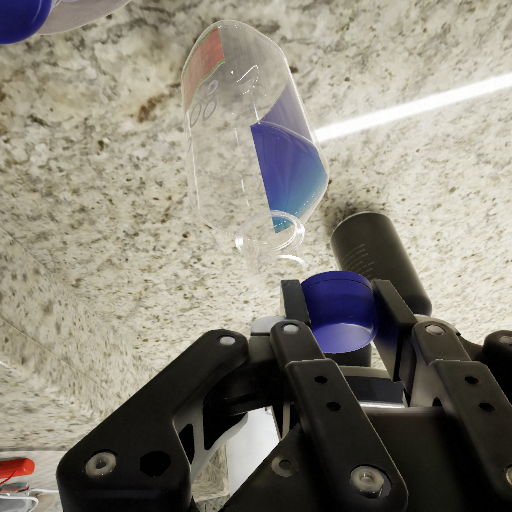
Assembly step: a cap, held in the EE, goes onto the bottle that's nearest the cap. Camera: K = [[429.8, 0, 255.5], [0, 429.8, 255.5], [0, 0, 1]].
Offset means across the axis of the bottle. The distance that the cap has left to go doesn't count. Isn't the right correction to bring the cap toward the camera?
No
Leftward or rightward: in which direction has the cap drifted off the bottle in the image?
Rightward
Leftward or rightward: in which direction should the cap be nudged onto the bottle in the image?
Leftward
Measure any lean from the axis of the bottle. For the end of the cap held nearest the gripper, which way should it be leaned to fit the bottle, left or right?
right
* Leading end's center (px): (333, 292)
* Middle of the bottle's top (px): (278, 274)
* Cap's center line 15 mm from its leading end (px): (337, 326)
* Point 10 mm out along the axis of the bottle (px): (282, 293)
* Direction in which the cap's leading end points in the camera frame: [0.00, -0.78, 0.63]
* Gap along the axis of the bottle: 17.6 mm
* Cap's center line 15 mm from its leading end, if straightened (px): (343, 326)
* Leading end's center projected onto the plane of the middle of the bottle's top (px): (322, 258)
